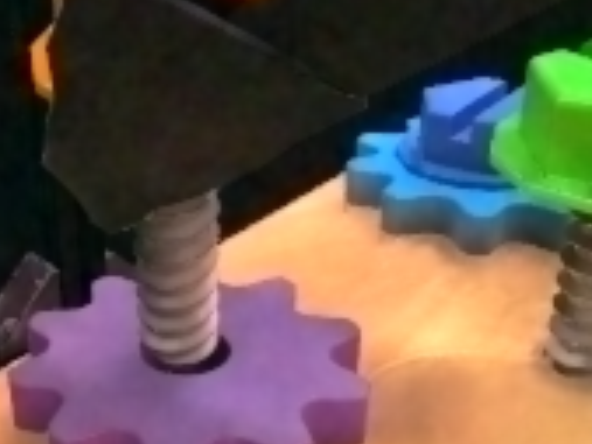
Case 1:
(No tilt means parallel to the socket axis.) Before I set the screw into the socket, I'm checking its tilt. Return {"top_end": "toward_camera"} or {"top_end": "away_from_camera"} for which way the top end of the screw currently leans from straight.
{"top_end": "toward_camera"}
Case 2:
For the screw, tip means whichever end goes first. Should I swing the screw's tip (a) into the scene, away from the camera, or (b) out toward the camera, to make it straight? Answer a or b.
b
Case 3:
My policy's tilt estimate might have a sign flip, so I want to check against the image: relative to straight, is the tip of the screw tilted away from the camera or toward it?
The tip is tilted away from the camera.
